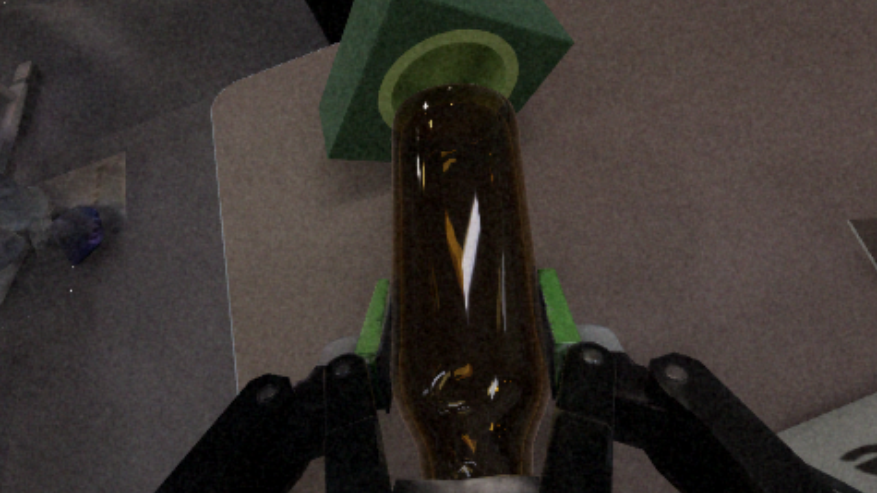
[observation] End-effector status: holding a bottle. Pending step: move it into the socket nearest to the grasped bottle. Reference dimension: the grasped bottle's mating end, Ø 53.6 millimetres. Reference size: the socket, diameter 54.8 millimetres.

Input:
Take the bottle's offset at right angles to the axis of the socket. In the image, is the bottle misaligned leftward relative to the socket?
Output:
Yes
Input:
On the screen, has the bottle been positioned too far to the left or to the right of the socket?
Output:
It has been positioned too far to the left.
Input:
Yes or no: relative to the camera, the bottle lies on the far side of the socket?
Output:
No
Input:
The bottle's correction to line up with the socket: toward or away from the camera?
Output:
Away
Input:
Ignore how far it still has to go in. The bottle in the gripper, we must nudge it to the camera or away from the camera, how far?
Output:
Away from the camera, 3.0 mm.
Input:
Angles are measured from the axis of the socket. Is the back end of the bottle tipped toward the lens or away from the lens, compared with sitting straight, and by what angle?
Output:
Away from the lens, 7°
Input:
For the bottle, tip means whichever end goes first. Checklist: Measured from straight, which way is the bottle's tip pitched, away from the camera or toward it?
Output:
The tip is pitched 7° toward the camera.
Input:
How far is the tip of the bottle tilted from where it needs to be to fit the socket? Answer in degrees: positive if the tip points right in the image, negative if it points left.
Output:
+17°
